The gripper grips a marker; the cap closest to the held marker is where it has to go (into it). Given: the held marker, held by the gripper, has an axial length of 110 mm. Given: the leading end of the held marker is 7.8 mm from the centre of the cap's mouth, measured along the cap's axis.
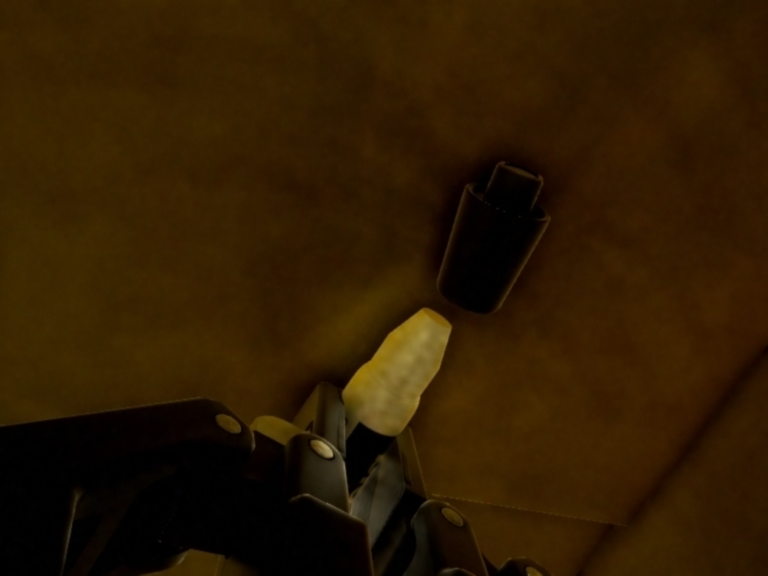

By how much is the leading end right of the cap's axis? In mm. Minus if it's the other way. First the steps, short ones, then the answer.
Leading end at (437, 317), cap at (468, 294)
Gap along the axis ≈ 7.8 mm
Pushed straight in, it lands at (449, 289)
Its miss has a component of 19.5 px left
Scale that way ≈ 4.44 px/mm
Offset = 19.5 / 4.44 = 4.4 mm
=> -4.4
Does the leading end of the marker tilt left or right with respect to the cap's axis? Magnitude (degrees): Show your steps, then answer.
Leading end at (437, 317)
30 mm back along its center line: (369, 415)
If it were straight, that would be at (397, 415)
The difference has a component of 25.1 px left
At about 4.03 px/mm, that's 25.1 / 4.03 = 6.2 mm
Its rear end leans asin(6.2 / 30) = 12° that way, so its leading end points right
=> 12 degrees right
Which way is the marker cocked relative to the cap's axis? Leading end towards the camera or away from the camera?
Away
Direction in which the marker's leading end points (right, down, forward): [0.53, -0.81, -0.25]
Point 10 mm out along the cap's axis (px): (452, 330)
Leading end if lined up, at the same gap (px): (456, 322)
